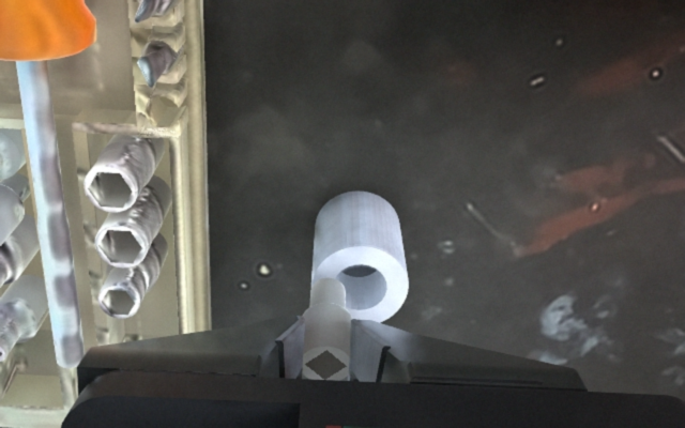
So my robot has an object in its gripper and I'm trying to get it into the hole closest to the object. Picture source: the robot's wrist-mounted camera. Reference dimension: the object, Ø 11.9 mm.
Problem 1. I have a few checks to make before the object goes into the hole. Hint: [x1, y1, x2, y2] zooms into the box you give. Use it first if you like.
[250, 228, 450, 428]
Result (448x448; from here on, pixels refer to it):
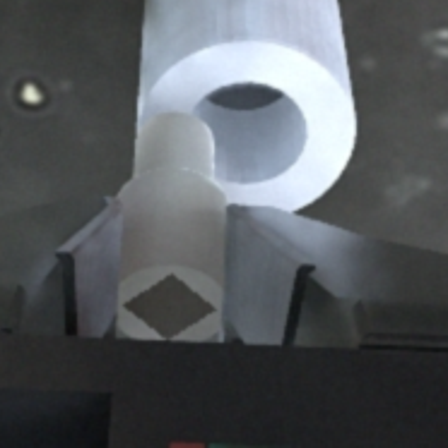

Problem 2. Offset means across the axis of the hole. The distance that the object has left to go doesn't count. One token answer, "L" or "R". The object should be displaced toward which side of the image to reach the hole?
R

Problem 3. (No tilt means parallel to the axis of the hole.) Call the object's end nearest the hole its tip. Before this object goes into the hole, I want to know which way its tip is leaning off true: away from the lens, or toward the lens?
Toward the lens

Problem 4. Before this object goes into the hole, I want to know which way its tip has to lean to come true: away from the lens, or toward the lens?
Away from the lens
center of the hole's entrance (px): (246, 133)
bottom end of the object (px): (174, 139)
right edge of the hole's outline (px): (307, 133)
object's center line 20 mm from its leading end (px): (170, 270)
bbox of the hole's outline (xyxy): [185, 82, 307, 183]
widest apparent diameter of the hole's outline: 122 px
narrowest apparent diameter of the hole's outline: 101 px
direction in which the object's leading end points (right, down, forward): [0.00, -0.56, 0.83]
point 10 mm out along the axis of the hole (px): (248, 187)

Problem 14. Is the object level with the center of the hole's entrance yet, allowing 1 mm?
yes
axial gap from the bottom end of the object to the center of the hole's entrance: 0 mm
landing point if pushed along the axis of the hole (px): (175, 136)
